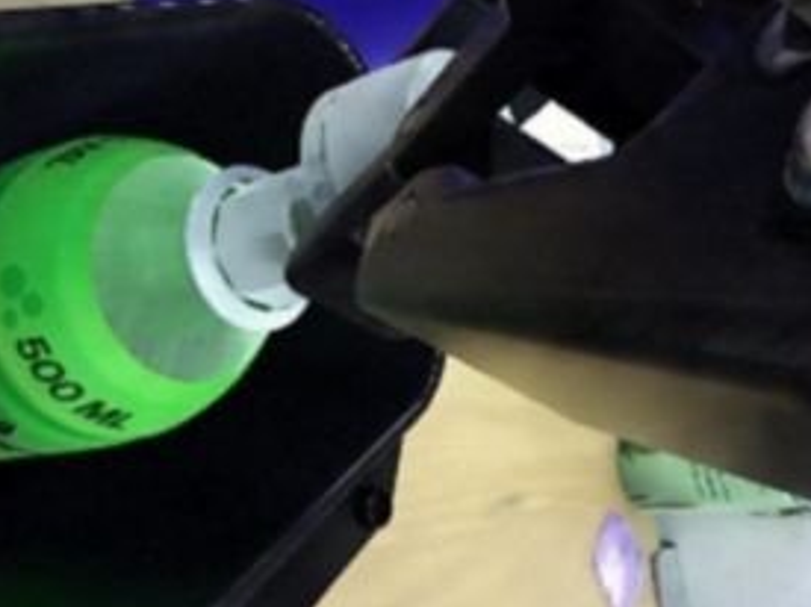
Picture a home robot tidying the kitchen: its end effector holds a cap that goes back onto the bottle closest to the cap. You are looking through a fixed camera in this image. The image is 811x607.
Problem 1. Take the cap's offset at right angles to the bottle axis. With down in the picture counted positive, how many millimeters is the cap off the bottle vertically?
-6 mm
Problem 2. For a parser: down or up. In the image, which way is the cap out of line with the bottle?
up
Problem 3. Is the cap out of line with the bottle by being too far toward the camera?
Yes
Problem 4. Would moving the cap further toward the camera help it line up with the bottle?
No
